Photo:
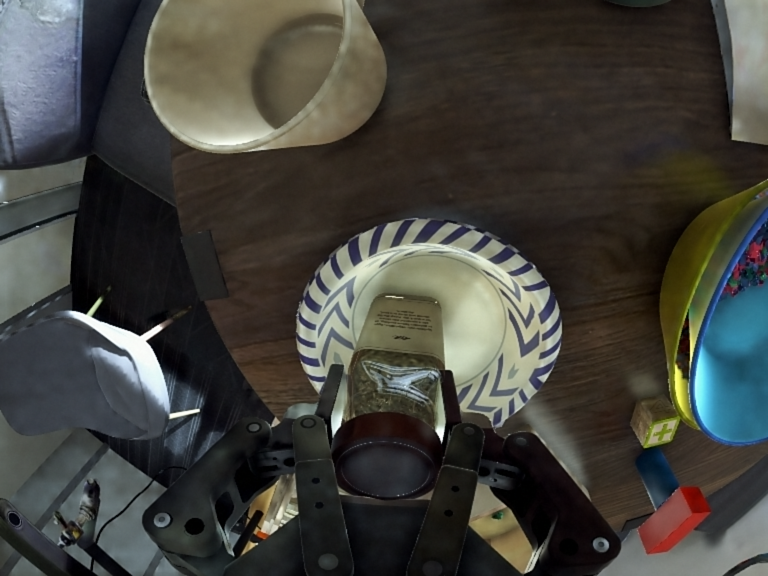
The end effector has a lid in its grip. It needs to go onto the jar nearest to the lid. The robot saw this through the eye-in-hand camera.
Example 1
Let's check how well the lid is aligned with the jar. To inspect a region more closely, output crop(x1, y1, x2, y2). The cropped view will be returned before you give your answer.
crop(300, 370, 490, 560)
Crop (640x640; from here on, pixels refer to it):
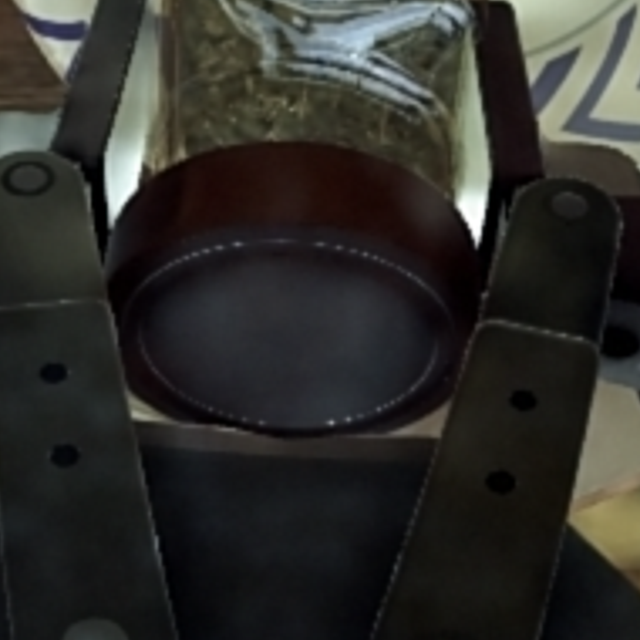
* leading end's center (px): (292, 267)
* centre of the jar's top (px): (296, 232)
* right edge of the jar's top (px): (449, 252)
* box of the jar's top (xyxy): [143, 117, 451, 329]
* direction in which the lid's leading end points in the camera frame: [0.05, -0.43, 0.90]
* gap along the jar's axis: 6.2 mm
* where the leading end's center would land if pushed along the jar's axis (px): (298, 229)
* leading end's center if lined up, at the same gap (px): (290, 269)
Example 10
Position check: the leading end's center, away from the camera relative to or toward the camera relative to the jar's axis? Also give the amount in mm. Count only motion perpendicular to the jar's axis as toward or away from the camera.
toward, 0.5 mm
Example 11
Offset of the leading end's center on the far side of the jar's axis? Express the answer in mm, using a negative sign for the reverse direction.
-0.5
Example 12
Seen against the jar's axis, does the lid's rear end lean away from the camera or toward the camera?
away
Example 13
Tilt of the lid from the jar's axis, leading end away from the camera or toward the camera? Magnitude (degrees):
toward, 2 degrees
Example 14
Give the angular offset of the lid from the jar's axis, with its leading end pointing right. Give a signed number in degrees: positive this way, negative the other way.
-4
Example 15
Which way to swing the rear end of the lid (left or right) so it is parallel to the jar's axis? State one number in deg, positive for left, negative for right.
4
